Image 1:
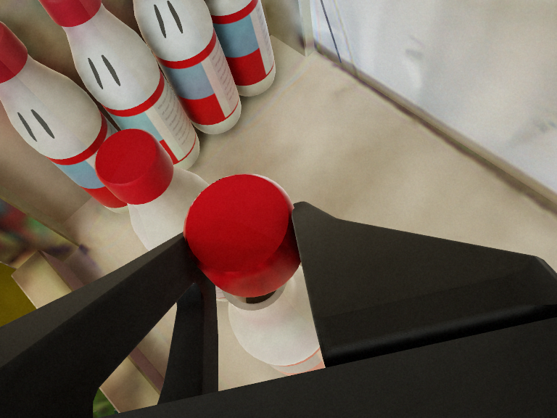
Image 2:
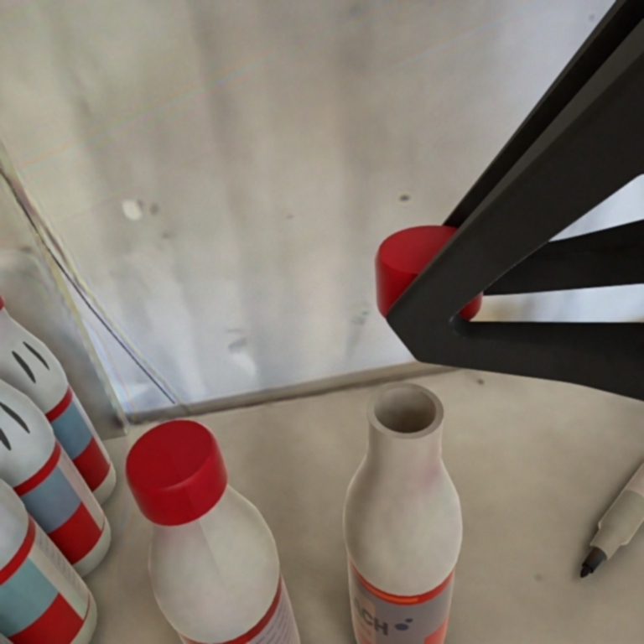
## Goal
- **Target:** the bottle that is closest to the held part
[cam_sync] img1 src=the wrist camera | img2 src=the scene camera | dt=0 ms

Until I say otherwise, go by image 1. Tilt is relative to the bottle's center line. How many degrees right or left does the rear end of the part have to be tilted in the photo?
2° right.
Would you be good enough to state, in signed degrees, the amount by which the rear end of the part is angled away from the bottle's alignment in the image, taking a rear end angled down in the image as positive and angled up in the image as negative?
-2°
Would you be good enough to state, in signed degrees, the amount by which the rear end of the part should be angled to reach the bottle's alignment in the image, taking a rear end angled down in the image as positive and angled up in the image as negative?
+2°
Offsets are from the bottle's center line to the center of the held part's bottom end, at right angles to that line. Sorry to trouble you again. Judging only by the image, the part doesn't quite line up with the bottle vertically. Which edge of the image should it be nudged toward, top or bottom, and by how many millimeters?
Top, 2.1 mm
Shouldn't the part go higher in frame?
Yes
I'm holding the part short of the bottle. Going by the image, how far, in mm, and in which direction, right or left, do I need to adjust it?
6.5 mm, left
